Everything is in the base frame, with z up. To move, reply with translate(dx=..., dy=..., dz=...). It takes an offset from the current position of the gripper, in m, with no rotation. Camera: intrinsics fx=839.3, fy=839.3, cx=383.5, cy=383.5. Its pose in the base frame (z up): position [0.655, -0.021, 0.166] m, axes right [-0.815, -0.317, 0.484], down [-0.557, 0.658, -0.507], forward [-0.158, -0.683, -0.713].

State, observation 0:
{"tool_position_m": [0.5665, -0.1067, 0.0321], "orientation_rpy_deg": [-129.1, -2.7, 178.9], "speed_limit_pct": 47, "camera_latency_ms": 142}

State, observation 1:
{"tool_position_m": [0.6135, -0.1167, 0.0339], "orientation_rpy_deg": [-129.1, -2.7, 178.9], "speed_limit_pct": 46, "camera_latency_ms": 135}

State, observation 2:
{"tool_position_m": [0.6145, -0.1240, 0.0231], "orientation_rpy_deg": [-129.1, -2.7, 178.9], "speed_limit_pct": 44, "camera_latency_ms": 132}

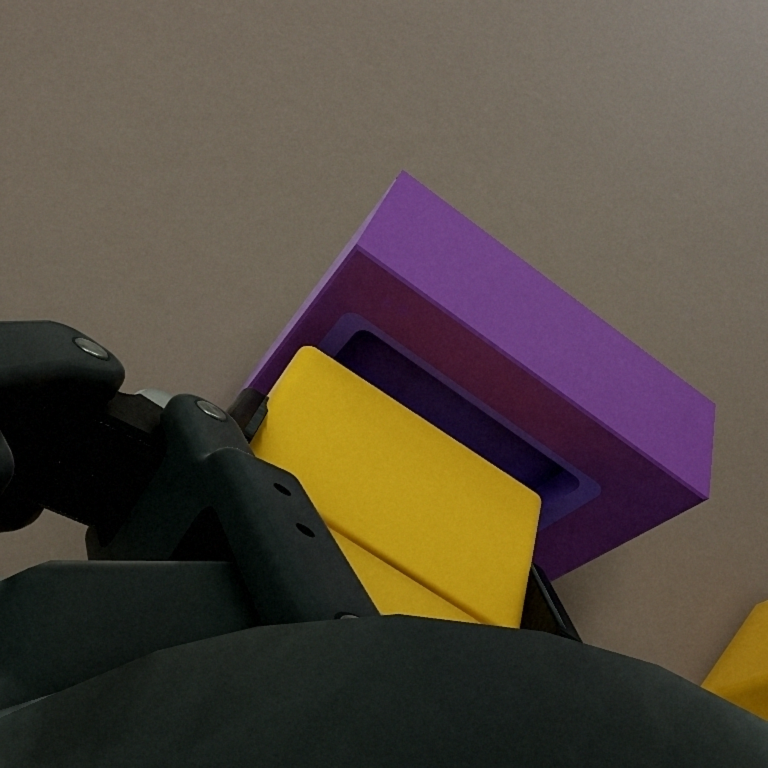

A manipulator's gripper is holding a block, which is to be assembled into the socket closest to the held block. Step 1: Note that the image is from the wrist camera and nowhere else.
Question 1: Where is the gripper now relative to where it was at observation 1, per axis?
[0.0010, -0.0073, -0.0108]
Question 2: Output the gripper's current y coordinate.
-0.1240 m
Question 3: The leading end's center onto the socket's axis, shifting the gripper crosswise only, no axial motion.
translate(dx=-0.0085, dy=0.0000, dz=-0.0012)
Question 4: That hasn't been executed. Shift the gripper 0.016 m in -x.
translate(dx=-0.0160, dy=0.0000, dz=0.0000)
